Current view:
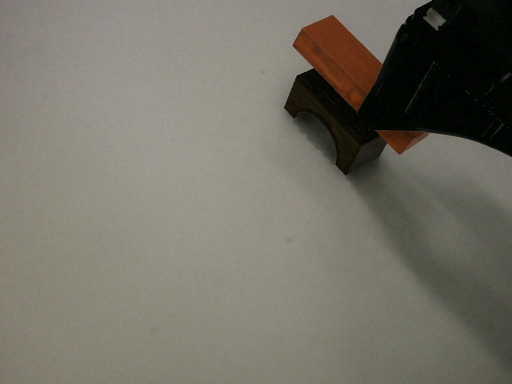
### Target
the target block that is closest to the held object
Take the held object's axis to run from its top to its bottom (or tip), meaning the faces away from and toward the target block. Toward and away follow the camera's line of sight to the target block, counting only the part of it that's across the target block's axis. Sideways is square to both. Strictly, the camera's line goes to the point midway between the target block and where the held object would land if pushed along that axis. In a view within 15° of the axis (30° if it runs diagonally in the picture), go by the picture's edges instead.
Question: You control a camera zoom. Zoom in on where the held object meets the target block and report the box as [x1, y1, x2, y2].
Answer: [290, 0, 490, 200]
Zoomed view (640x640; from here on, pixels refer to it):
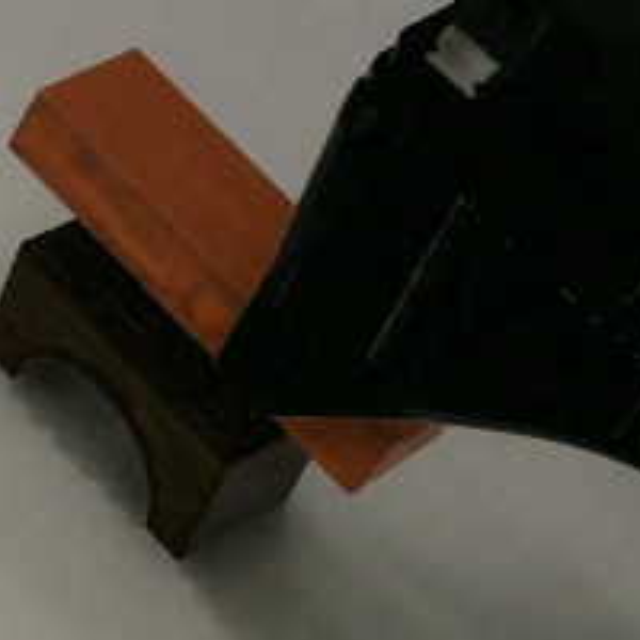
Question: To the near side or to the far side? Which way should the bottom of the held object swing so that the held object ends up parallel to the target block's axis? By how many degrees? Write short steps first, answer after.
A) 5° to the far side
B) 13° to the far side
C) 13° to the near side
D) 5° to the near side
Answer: Bottom at [220, 292]
10 mm back along its center line: [247, 254]
If it were straight, that would be at [239, 253]
The difference has a component of 3.2 px to the far side
At about 3.87 px/mm, that's 3.2 / 3.87 = 0.8 mm
Its top leans asin(0.8 / 10) = 5° that way, so its bottom points to the near side
Final answer: A
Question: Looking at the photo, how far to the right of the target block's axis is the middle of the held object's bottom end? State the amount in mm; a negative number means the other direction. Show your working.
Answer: Bottom at [220, 292], target block at [180, 323]
Gap along the axis ≈ 12.1 mm
Pushed straight on, it lands at [198, 337]
Its miss has a component of 22.4 px right
Scale that way ≈ 5.52 px/mm
Offset = 22.4 / 5.52 = 4.1 mm
Final answer: 4.1
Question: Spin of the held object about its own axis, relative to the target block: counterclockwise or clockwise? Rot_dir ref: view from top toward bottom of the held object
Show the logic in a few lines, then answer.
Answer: Across its bottom, its midline runs from [54, 123] to [394, 468]
Matched to the target block, that would run from [70, 117] to [378, 476]
So it's rolled about 6° counterclockwise
Final answer: counterclockwise
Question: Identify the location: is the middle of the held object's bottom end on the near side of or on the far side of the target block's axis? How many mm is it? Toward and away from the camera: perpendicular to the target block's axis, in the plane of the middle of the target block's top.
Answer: 1.2 mm to the near side
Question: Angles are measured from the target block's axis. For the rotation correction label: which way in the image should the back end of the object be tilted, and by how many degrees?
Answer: Left, 8°
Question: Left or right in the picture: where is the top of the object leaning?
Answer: Right
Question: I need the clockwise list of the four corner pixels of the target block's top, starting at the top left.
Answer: [17, 240], [134, 188], [345, 407], [229, 468]
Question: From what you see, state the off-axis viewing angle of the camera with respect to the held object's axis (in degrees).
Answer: 53
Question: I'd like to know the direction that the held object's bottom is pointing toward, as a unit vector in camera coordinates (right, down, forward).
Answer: [-0.37, 0.57, 0.73]
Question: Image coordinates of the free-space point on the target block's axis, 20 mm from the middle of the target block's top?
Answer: [216, 248]
